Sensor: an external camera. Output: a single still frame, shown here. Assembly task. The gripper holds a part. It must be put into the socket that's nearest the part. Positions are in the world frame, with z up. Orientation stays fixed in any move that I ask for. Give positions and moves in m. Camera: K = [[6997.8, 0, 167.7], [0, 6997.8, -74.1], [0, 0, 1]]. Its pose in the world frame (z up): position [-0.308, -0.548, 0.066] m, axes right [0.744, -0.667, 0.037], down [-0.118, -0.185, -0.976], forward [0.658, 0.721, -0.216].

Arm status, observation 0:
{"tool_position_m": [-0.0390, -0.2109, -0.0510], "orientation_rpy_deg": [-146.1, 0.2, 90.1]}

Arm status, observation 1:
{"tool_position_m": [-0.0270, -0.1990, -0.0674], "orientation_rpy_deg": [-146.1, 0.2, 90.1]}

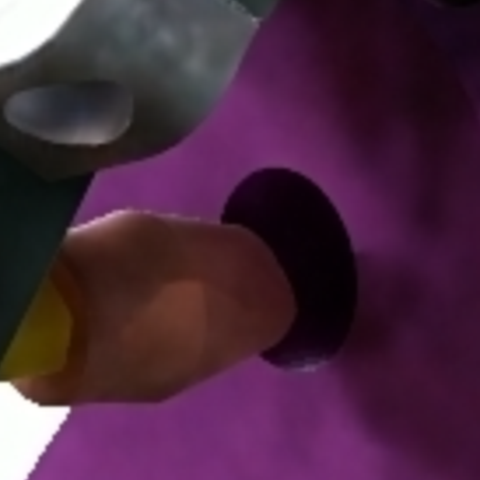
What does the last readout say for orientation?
[-146.1, 0.2, 90.1]
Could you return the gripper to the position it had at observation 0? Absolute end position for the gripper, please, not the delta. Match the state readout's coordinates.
[-0.0390, -0.2109, -0.0510]
